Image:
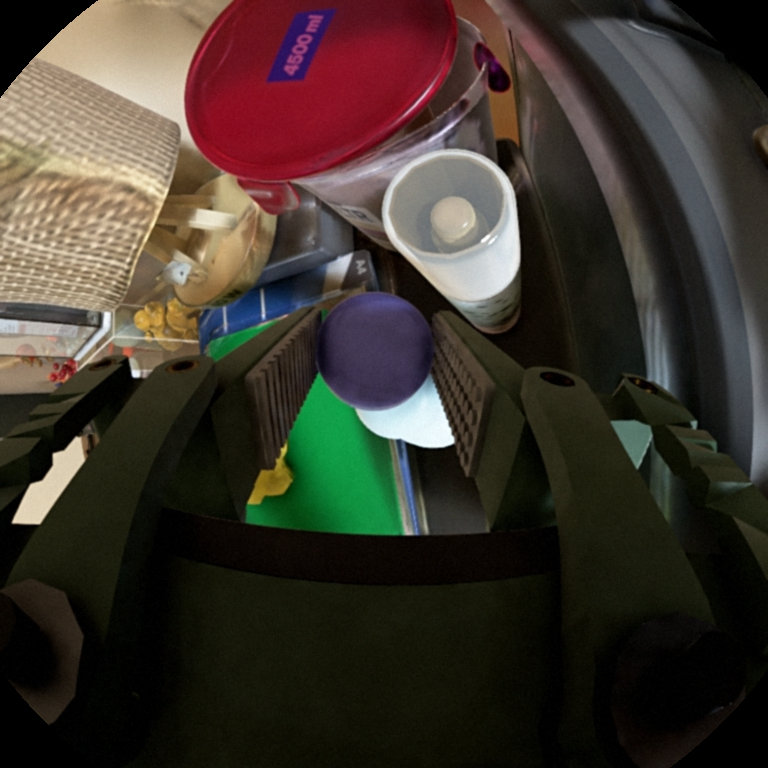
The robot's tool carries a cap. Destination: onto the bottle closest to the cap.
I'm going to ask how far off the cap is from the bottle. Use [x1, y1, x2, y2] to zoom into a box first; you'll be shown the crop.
[200, 210, 500, 510]
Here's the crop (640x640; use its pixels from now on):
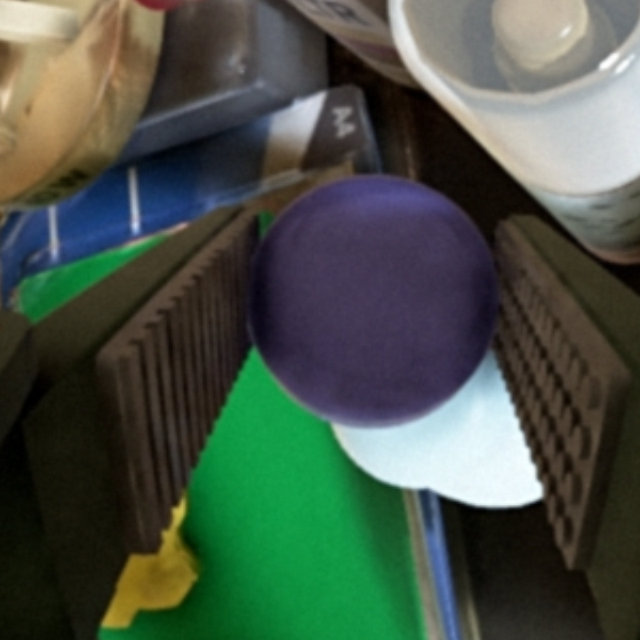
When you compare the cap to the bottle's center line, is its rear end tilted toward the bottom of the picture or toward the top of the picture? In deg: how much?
Up, 12°
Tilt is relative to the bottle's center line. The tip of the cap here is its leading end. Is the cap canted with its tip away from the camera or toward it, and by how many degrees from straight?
Tip away from the camera, 26°
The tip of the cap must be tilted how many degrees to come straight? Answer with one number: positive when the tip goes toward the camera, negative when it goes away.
+26°
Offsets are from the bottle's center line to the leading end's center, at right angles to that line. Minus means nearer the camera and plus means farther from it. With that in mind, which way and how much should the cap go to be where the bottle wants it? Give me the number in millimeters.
-2.8 mm
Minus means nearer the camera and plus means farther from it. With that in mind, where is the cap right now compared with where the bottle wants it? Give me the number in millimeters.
+2.8 mm
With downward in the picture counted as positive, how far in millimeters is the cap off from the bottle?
-14.8 mm
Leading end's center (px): (371, 312)
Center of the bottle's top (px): (410, 391)
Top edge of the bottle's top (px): (407, 292)
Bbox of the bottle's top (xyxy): [325, 293, 506, 487]
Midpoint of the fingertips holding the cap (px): (374, 275)
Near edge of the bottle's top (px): (507, 390)
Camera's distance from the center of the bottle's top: 13.6 cm
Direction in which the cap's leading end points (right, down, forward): [-0.04, 0.18, 0.98]
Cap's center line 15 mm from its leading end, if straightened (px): (332, 308)
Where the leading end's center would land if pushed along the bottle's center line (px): (395, 315)
